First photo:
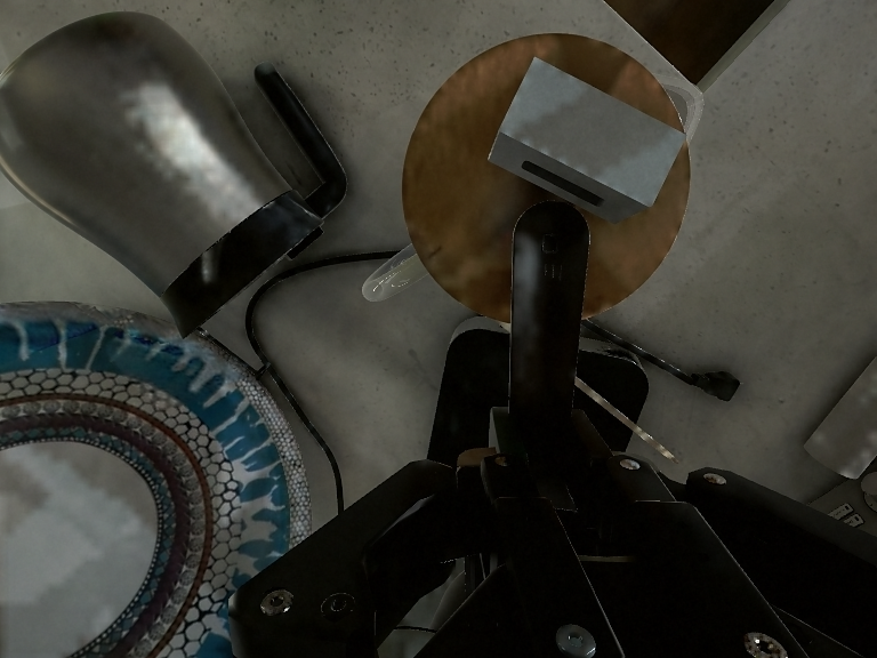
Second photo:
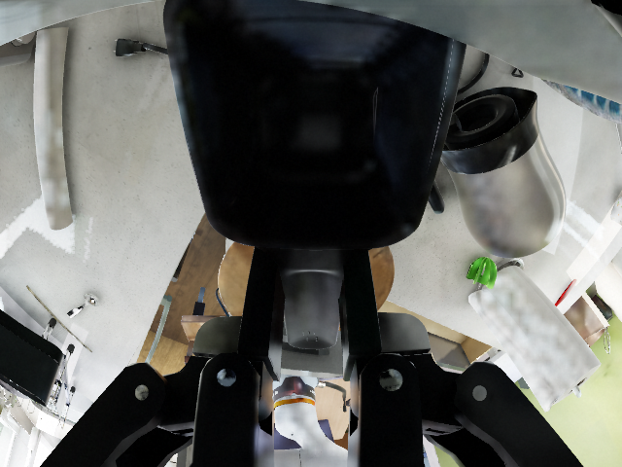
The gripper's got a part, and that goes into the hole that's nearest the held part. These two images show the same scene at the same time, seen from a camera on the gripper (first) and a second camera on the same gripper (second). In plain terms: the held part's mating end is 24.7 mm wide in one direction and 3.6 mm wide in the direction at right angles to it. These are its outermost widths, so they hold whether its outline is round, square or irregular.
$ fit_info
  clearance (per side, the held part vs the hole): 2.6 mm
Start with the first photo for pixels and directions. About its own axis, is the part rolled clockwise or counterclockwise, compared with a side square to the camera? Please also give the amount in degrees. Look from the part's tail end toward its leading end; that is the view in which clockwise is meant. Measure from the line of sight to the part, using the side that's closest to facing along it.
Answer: Clockwise, 12.4°
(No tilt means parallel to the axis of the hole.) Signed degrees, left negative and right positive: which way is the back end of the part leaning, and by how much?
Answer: +22.5°
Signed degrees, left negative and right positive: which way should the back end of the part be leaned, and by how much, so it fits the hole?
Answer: -22.5°
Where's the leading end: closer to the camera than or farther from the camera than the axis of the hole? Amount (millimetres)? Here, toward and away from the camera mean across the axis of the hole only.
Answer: Closer, 1.5 mm
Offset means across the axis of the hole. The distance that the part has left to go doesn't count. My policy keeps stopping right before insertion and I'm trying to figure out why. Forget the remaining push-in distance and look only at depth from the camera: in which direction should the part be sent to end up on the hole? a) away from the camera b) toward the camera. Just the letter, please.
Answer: a
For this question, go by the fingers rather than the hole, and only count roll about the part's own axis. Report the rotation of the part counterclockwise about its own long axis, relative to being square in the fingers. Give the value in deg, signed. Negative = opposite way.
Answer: -0.9
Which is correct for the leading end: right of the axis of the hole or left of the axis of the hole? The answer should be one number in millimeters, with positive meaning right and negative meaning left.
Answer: -0.3
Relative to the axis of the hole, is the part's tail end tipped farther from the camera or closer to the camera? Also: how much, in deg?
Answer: Farther, 4.7°
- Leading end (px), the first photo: (553, 201)
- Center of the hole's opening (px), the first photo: (563, 184)
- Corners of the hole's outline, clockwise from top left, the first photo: (525, 159), (609, 201), (599, 207), (519, 167)
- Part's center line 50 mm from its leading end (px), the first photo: (543, 355)
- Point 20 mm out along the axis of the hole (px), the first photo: (536, 239)
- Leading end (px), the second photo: (311, 346)
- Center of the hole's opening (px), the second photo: (306, 346)
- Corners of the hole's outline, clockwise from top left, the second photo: (281, 334), (329, 342), (329, 356), (280, 350)
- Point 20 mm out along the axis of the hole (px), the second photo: (321, 339)
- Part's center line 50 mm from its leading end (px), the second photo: (312, 315)
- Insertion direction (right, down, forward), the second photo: [-0.39, 0.51, 0.77]
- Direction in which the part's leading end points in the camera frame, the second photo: [-0.01, 0.59, 0.81]
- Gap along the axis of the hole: 6.9 mm
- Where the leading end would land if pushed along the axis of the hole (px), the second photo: (306, 348)
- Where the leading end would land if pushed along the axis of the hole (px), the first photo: (563, 182)
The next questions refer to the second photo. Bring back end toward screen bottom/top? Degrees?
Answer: Toward screen bottom, 12.5°
